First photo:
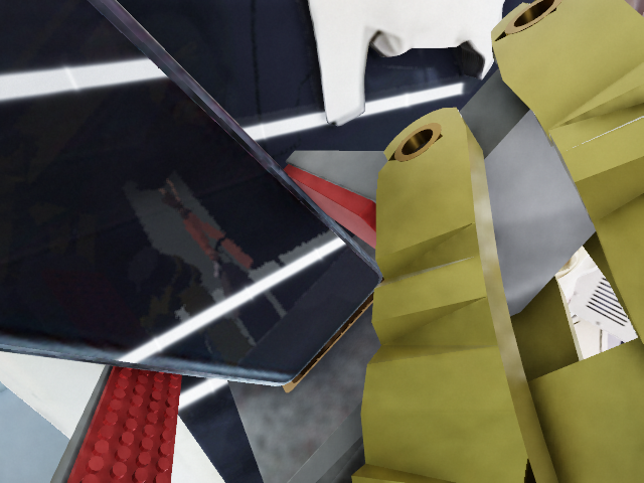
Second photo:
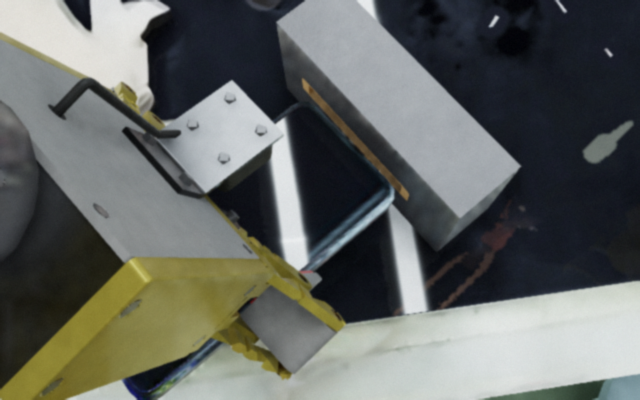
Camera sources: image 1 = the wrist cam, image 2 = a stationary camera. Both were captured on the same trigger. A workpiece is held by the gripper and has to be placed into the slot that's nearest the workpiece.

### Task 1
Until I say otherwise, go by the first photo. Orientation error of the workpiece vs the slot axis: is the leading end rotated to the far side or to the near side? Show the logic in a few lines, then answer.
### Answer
If it were straight, the workpiece would be seen about 37° from end-on
It's seen about 30° from end-on
Its tail end leans 37 - 30 = 7° to the near side, so its leading end points to the far side
Answer: far side

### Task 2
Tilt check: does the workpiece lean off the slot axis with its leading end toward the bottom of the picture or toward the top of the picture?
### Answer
up

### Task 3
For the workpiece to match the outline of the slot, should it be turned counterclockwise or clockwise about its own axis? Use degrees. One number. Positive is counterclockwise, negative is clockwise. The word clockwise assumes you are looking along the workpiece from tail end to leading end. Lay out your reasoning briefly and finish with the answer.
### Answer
Across its leading end, its midline runs from (287, 374) to (376, 275)
Matched to the slot, that would run from (288, 374) to (375, 274)
So it's rolled about 1° clockwise
Answer: 1
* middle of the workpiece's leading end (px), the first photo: (331, 324)
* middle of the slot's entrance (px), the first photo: (339, 321)
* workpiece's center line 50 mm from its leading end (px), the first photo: (273, 297)
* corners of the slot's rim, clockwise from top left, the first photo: (381, 262), (396, 273), (294, 385), (284, 367)
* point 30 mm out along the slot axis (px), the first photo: (307, 299)
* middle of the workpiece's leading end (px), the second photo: (351, 146)
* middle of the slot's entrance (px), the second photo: (353, 138)
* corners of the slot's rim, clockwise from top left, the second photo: (308, 84), (402, 186), (400, 193), (309, 94)
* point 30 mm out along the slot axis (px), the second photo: (311, 171)
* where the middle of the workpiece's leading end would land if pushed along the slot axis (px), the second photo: (357, 141)
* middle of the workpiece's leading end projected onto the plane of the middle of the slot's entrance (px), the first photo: (336, 327)

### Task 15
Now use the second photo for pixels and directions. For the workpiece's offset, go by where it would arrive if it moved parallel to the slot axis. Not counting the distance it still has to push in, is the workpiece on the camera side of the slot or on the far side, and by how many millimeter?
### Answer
On the camera side, 2.0 mm.

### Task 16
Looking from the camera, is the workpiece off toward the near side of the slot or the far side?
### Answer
Near side
